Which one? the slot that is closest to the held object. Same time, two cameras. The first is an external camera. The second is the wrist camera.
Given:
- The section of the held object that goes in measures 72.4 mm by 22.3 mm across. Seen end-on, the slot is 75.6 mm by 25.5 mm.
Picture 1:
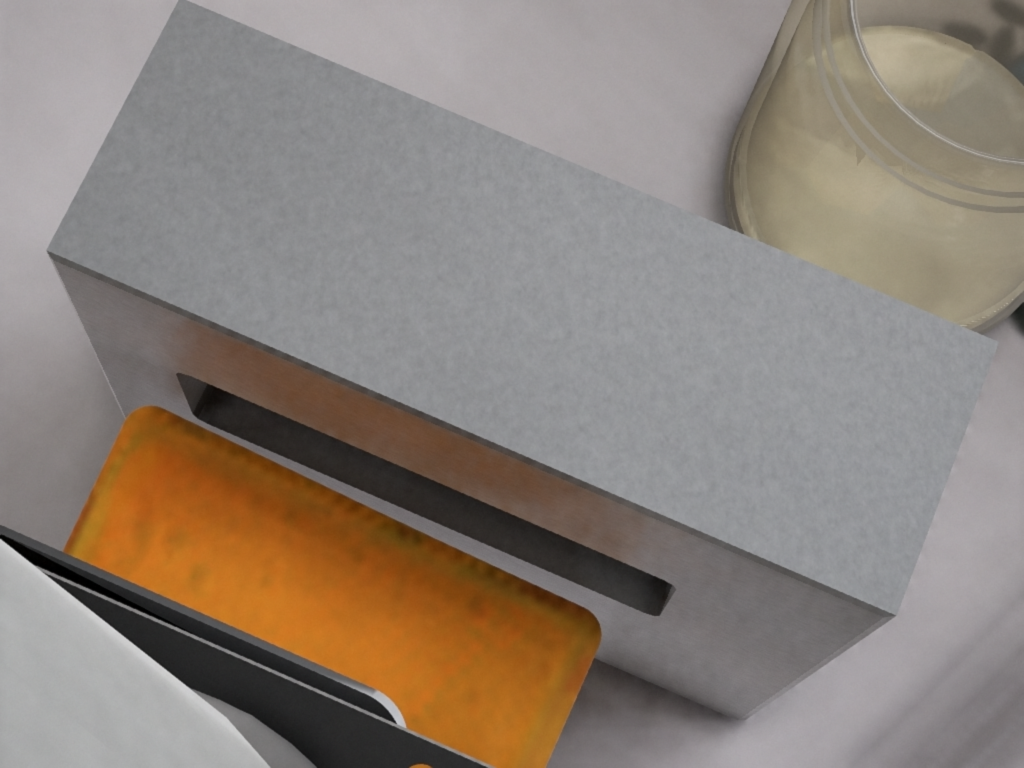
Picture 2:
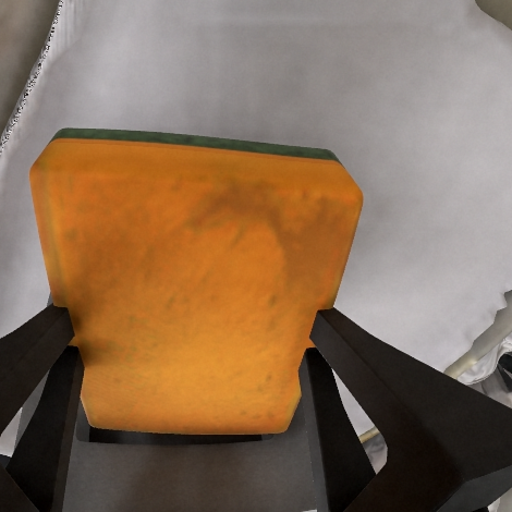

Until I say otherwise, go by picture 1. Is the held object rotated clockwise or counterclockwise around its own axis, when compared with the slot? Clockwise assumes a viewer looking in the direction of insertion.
clockwise

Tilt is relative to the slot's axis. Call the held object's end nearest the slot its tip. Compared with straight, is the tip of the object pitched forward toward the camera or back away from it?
The tip is pitched forward toward the camera.

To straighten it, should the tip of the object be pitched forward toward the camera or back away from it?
The tip should be pitched back away from the camera.

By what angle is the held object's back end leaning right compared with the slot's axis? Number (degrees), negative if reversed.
-1

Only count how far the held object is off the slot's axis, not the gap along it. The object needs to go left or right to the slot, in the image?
Right

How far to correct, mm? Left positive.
-5 mm

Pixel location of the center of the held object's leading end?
(375, 513)

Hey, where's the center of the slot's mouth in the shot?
(424, 497)

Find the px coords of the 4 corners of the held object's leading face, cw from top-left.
(142, 397), (607, 613), (592, 621), (160, 420)

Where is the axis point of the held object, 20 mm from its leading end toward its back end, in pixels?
(313, 642)

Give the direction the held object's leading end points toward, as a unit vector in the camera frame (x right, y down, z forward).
[0.42, -0.89, 0.17]

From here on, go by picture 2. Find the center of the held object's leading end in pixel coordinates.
(188, 411)

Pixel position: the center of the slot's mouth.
(174, 415)

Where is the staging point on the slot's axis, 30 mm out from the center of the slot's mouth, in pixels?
(172, 379)

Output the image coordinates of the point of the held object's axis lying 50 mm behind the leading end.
(194, 325)

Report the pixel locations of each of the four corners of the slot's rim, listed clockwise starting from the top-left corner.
(81, 384), (267, 383), (275, 439), (73, 441)

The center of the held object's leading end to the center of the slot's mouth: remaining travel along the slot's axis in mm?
5 mm

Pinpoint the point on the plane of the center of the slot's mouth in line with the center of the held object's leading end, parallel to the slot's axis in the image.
(188, 416)

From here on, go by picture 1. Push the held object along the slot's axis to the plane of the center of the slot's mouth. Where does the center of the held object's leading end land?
(389, 481)

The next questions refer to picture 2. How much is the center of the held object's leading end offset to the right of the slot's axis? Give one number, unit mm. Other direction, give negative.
5

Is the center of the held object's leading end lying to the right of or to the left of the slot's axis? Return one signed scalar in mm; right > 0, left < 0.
5
